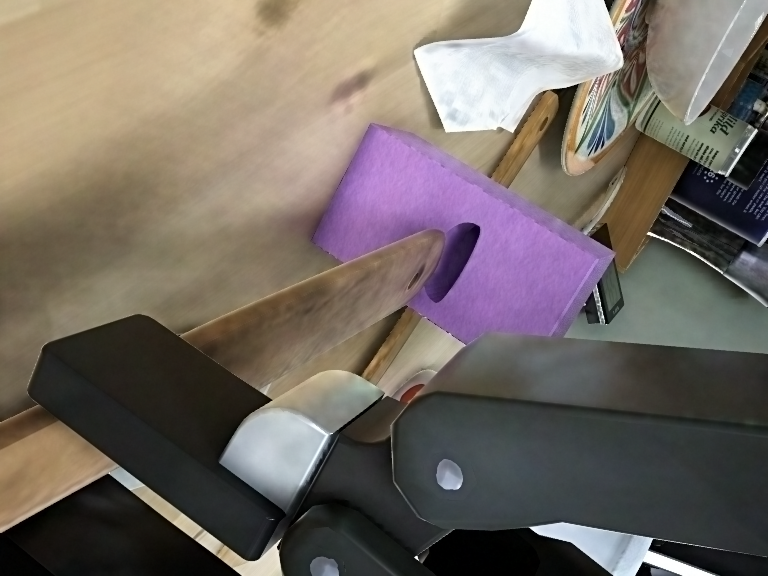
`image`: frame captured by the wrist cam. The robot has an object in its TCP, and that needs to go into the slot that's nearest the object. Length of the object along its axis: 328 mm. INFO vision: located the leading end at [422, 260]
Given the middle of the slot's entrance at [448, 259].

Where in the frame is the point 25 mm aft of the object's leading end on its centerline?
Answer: [397, 272]

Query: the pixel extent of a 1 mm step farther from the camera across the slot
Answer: 2.9

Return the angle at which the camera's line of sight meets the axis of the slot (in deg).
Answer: 19

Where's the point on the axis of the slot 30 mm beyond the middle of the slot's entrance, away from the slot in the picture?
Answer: [415, 265]

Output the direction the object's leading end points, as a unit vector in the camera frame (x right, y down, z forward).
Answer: [0.34, -0.17, 0.92]

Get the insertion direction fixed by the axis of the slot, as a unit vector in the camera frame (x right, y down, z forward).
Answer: [0.39, -0.08, 0.92]

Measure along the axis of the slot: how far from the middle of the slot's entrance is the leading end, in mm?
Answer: 2.1 mm

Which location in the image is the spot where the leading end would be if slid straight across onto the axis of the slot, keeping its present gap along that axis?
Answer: [446, 260]

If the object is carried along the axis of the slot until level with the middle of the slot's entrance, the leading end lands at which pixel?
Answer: [425, 260]

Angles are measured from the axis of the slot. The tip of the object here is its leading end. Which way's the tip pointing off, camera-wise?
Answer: Away from the camera.

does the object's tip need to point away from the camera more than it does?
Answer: no

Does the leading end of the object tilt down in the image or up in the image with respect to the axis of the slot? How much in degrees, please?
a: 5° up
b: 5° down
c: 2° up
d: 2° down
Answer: a

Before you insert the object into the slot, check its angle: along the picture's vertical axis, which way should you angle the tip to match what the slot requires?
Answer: Down

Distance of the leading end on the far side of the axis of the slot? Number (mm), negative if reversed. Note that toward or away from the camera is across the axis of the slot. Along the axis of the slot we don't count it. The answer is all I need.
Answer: 8.1
